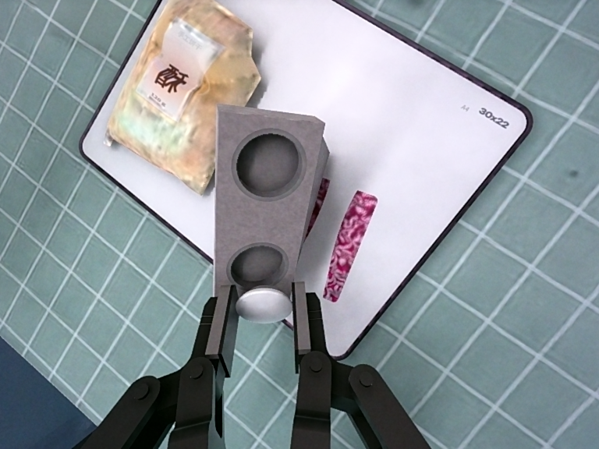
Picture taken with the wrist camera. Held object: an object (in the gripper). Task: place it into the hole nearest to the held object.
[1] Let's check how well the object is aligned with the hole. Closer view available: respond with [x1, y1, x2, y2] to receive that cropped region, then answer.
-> [200, 220, 320, 340]
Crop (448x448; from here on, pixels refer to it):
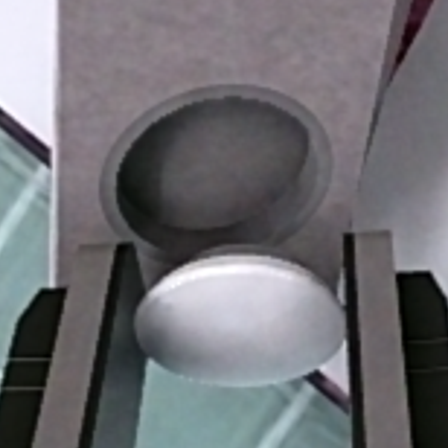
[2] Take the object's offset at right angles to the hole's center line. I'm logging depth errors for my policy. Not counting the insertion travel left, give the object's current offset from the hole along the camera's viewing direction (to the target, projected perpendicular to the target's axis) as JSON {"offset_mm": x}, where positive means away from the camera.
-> {"offset_mm": 8.6}
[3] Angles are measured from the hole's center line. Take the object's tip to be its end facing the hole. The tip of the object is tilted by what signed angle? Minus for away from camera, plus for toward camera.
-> +8°
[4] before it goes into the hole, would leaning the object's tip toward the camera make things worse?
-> yes
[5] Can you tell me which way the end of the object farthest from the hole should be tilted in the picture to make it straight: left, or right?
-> Right
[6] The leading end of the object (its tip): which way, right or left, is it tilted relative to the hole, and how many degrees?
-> Right, 13°
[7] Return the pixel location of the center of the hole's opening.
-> [219, 180]
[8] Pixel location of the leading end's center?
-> [244, 284]
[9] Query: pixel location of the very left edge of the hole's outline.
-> [117, 206]
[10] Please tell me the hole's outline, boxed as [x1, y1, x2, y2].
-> [115, 97, 318, 256]
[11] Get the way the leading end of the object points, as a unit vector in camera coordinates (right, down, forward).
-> [-0.05, -0.67, 0.74]
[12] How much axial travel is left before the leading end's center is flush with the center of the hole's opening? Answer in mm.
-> 13.2 mm
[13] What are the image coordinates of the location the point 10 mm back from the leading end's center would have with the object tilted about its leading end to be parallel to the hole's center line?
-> [256, 337]
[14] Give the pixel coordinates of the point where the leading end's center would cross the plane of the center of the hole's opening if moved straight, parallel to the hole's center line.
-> [229, 222]
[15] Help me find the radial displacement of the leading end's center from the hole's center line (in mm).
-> 8.6 mm
